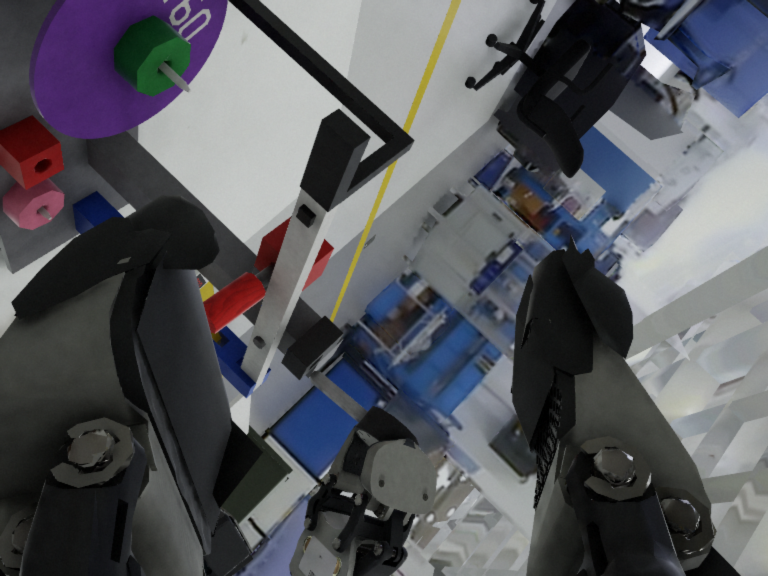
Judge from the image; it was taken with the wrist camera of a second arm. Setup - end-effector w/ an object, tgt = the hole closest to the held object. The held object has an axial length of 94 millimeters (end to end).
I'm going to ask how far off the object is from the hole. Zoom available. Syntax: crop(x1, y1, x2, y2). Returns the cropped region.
crop(270, 320, 370, 420)
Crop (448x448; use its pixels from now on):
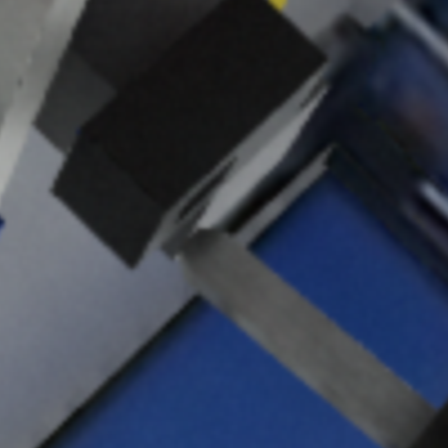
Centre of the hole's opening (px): (206, 190)
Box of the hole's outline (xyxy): [173, 153, 238, 226]
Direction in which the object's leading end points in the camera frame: [-0.77, -0.63, 0.08]
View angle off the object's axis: 85 degrees
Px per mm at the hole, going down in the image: 6.0
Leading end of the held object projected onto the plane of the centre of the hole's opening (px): (169, 224)
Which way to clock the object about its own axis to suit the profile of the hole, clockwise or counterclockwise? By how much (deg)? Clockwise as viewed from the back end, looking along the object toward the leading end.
Unclear from this view: somewhere between 22 degrees clockwise and 17 degrees counterclockwise. A closer look or another angle would help.
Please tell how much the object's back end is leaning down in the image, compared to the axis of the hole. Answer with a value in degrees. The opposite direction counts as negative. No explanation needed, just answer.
-4
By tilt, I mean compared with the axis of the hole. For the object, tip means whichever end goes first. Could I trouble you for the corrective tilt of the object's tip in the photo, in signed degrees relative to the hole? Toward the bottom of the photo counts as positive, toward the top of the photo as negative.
-4°
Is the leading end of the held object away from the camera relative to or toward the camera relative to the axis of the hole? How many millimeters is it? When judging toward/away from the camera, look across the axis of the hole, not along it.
Can't tell exactly from this view: probably between 15.0 mm toward and 15.0 mm away. I'd look again from closer, or from another side.
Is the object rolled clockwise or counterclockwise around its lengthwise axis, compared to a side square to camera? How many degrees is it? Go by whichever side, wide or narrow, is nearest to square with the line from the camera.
Can't tell exactly from this view: probably between 23 degrees clockwise and 16 degrees counterclockwise. A closer look or another angle would help.
